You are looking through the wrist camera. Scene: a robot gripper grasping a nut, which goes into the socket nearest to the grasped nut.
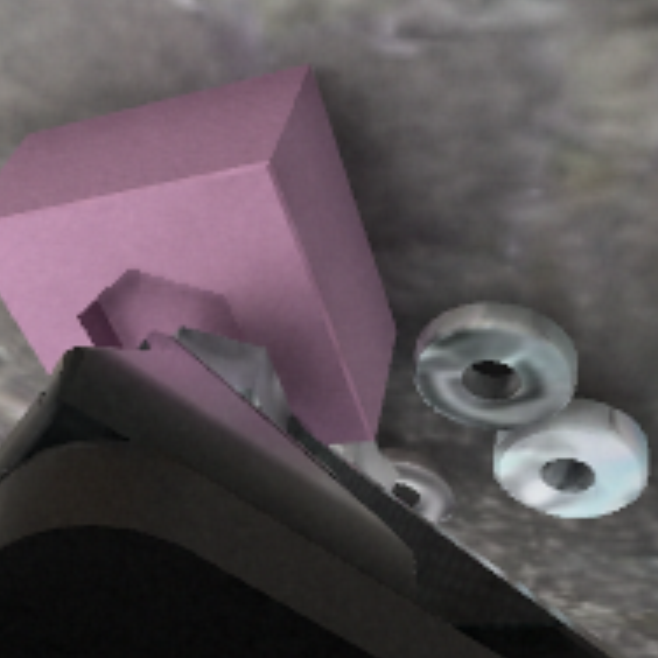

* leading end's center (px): (213,387)
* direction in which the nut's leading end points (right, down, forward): [0.25, -0.64, 0.73]
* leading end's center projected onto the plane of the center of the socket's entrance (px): (218,373)

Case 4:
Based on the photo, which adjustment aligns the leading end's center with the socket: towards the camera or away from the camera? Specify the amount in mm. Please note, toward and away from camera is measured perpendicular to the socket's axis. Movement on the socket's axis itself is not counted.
towards, 1.8 mm

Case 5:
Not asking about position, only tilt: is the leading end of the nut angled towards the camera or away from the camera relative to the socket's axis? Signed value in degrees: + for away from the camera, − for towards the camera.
5

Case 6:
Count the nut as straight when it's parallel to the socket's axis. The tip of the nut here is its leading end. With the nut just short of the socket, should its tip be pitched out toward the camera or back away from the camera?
Out toward the camera
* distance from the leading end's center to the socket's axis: 8.3 mm
